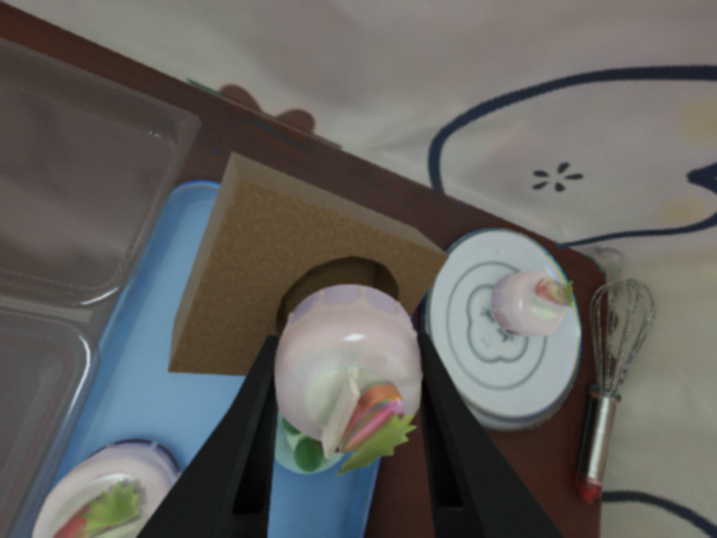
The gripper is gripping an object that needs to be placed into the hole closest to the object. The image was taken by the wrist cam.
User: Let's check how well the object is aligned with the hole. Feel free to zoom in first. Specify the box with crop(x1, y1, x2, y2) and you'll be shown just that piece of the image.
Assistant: crop(210, 190, 480, 460)
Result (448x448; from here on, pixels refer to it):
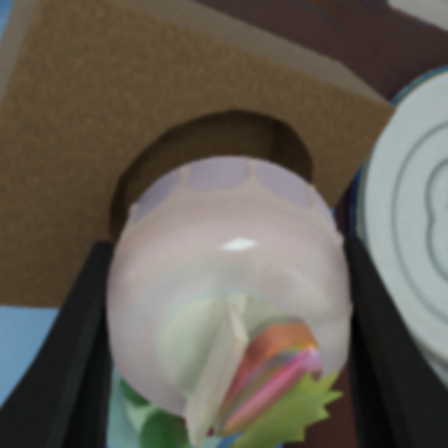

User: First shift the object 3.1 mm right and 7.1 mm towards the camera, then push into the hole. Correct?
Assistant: Not yet. Swing the object's rear end 16.0° right and 16.4° away from the camera, pivoting on its leading end. Then make that move, and guide it straight in.

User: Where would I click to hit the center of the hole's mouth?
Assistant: (217, 204)

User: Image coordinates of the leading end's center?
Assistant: (231, 253)

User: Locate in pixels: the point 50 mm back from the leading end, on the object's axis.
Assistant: (229, 390)

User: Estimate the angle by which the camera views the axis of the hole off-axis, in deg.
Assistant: 44.0°

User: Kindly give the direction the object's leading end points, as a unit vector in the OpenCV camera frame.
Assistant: [-0.02, -0.40, 0.92]

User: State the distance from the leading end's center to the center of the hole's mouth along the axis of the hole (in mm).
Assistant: 14.4 mm

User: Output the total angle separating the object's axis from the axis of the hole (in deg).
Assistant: 22.7°
